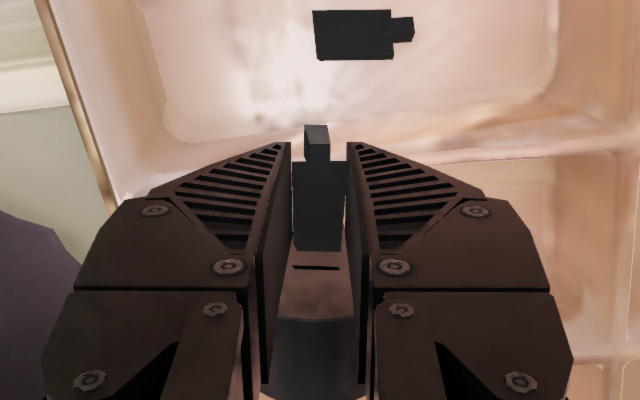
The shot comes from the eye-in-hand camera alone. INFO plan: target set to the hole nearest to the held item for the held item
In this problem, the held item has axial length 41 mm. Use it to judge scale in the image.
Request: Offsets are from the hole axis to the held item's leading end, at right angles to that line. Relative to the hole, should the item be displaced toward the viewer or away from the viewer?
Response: Away from the viewer

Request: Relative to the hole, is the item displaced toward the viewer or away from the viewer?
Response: Toward the viewer

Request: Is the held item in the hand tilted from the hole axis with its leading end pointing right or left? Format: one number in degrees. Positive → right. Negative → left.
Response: -0.6

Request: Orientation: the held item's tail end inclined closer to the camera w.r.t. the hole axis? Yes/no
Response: yes

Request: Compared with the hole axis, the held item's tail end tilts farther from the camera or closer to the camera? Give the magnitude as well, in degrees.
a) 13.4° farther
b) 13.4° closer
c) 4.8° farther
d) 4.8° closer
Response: b
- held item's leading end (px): (317, 252)
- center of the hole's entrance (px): (316, 268)
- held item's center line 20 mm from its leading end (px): (318, 197)
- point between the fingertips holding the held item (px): (318, 191)
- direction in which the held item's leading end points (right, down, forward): [-0.01, 0.80, 0.60]
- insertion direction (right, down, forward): [0.00, 0.92, 0.40]
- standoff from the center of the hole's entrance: 8.6 mm
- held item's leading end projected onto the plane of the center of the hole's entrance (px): (317, 277)
